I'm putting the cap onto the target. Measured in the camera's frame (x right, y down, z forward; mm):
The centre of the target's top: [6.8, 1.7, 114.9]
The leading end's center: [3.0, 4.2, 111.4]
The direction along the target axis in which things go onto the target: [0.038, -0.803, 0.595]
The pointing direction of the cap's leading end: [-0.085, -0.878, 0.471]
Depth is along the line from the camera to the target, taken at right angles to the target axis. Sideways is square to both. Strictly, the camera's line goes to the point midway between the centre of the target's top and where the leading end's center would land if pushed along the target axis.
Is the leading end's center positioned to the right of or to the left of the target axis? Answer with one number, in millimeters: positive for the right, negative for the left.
-3.6
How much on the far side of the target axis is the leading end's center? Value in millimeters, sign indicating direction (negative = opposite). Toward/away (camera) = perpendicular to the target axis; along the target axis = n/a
-1.4
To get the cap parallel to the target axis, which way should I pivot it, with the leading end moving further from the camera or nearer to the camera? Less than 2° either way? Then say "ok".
further
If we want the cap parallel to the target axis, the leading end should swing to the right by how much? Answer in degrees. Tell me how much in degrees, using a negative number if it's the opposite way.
7
